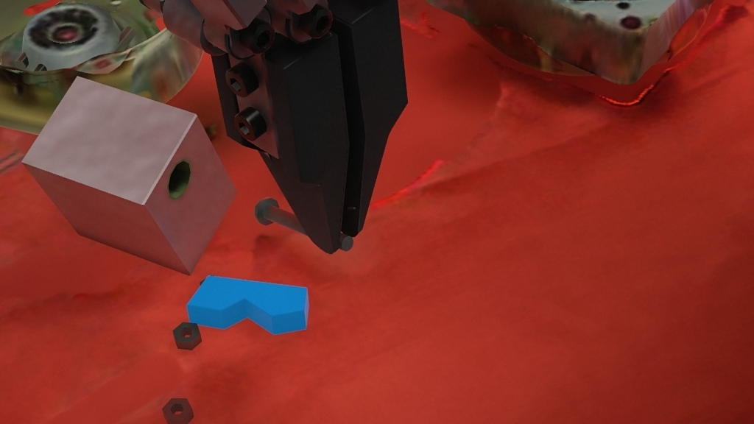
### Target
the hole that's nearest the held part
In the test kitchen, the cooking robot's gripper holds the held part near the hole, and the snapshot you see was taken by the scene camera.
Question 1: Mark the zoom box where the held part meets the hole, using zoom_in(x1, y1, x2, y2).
zoom_in(60, 90, 330, 360)
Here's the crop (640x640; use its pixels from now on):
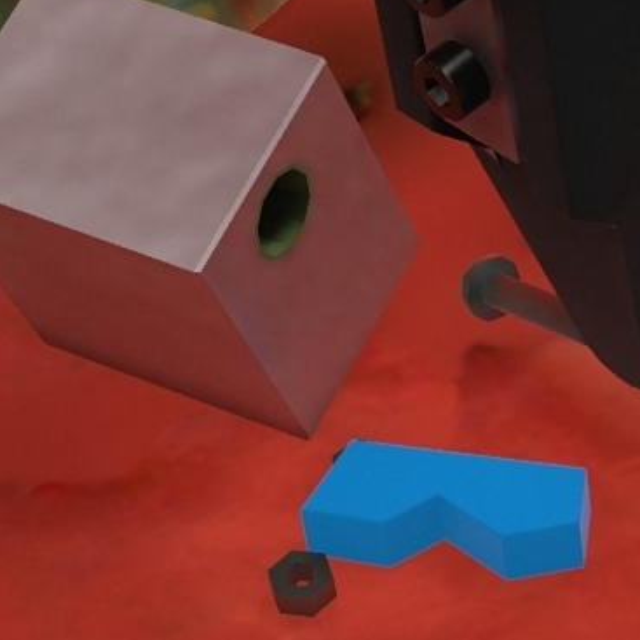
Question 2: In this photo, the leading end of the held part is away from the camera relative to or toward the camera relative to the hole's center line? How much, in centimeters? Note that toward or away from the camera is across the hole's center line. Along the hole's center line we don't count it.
toward, 0.30 cm
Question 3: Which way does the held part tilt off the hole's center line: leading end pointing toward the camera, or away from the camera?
away
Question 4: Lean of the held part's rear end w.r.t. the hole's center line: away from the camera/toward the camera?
toward
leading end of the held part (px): [478, 282]
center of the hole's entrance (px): [283, 212]
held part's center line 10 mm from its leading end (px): [545, 309]
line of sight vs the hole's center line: 61°
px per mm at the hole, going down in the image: 10.3
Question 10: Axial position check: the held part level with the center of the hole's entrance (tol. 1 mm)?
no
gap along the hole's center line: 2.35 cm
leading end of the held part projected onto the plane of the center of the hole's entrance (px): [268, 210]
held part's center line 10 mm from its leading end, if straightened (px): [571, 314]
